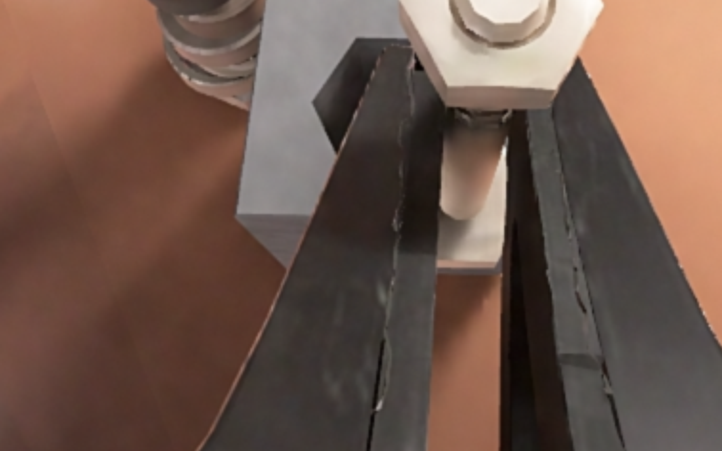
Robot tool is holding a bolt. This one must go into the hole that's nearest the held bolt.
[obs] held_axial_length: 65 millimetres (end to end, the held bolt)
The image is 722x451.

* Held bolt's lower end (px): (460, 205)
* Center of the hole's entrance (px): (390, 104)
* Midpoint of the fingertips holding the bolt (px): (478, 93)
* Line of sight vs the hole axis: 17°
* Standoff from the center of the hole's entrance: 0.4 mm
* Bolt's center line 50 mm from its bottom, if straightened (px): (483, 75)
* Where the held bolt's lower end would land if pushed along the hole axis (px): (459, 205)

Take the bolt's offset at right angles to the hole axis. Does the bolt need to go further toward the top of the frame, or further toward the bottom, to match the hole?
Further toward the top

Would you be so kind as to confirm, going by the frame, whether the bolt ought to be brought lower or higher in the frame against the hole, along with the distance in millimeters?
Higher, 12.9 mm

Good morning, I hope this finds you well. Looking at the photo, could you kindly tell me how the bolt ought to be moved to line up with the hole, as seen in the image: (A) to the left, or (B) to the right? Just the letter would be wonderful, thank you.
A

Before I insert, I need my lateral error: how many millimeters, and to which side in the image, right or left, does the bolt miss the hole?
9.3 mm, right

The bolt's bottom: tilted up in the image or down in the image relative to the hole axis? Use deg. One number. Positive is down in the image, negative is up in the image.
0
